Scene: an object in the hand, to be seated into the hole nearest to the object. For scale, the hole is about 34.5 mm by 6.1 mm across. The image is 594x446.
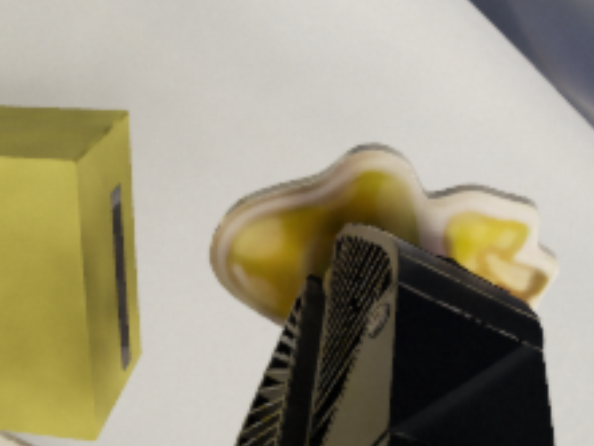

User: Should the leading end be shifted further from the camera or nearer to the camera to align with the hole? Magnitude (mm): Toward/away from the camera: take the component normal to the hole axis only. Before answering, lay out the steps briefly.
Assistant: Leading end at (210, 254), hole at (121, 281)
Gap along the axis ≈ 20.1 mm
Pushed straight in, it lands at (111, 248)
Its miss has a component of 11.4 px nearer to the camera
Scale that way ≈ 1.29 px/mm
Offset = 11.4 / 1.29 = 8.8 mm
So: further, 8.8 mm
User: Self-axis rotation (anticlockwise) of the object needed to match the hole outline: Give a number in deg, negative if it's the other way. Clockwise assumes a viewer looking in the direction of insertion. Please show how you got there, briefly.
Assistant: Across its leading end, its midline runs from (207, 230) to (212, 277)
Matched to the hole, that would run from (209, 227) to (211, 280)
So it's rolled about 12° anticlockwise
So: -12
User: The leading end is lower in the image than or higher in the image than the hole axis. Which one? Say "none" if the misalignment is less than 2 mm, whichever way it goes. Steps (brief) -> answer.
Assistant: Leading end at (210, 254), hole at (121, 281)
Gap along the axis ≈ 20.1 mm
Pushed straight in, it lands at (111, 248)
Its miss has a component of 31.5 px toward the top of the picture
Scale that way ≈ 4.83 px/mm
Offset = 31.5 / 4.83 = 6.5 mm
So: higher
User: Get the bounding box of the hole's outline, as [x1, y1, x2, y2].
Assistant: [112, 199, 129, 359]
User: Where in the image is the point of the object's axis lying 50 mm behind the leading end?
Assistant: (467, 262)
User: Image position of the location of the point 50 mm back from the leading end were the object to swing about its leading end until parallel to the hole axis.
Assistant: (466, 260)
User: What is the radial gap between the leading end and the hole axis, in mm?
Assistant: 11.0 mm
